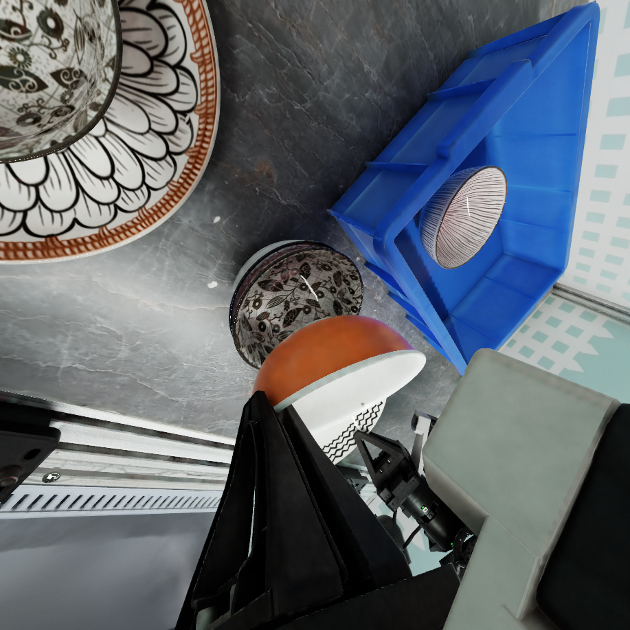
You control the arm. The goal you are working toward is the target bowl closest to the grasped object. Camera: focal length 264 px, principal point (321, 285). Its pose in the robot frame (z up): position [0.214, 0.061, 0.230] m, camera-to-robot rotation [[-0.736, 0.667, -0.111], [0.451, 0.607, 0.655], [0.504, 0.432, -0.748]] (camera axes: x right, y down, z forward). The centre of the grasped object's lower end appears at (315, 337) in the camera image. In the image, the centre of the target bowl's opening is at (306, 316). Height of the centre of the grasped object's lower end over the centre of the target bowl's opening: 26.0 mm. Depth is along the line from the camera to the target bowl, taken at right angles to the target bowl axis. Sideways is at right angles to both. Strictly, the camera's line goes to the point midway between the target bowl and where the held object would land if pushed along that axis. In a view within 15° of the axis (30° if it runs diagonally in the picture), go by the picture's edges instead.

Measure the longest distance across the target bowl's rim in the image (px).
141 px

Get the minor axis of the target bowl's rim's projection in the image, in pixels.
102 px

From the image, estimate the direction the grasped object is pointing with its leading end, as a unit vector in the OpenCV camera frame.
[-0.38, -0.73, 0.57]

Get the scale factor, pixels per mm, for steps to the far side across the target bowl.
0.9

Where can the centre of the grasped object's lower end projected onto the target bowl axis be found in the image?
(322, 334)

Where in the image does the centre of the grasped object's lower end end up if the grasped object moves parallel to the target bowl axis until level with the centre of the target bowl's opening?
(299, 319)

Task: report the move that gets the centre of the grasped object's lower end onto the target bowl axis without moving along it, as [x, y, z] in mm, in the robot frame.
[-5.8, 2.5, 0.0]

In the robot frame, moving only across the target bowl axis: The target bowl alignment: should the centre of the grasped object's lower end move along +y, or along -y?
+y

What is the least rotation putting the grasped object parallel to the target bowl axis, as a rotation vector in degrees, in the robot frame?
[14, -16, 0]

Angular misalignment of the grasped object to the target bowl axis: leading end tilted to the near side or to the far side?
Near side

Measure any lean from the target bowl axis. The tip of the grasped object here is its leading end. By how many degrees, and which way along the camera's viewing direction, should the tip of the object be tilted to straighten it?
15° away from the camera
